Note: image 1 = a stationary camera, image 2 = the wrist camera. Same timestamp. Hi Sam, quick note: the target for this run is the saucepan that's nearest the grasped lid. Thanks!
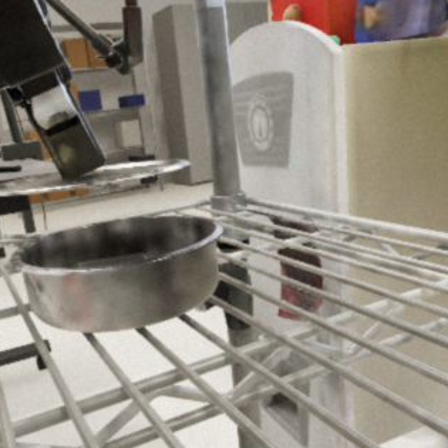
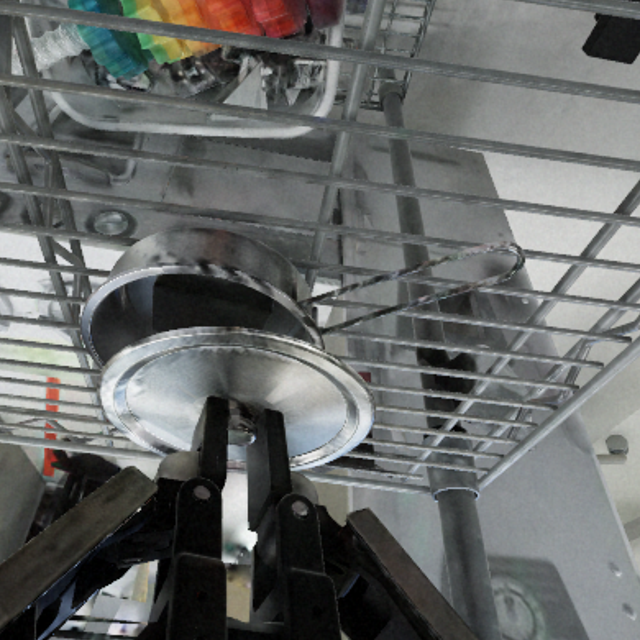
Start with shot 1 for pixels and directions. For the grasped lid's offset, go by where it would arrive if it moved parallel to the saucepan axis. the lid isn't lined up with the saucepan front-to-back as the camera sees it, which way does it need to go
forward, toward the camera
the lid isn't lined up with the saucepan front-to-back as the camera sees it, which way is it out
back, away from the camera
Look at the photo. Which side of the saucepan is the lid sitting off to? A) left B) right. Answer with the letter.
A
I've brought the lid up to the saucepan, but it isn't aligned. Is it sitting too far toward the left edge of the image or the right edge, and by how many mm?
The left edge, 9 mm
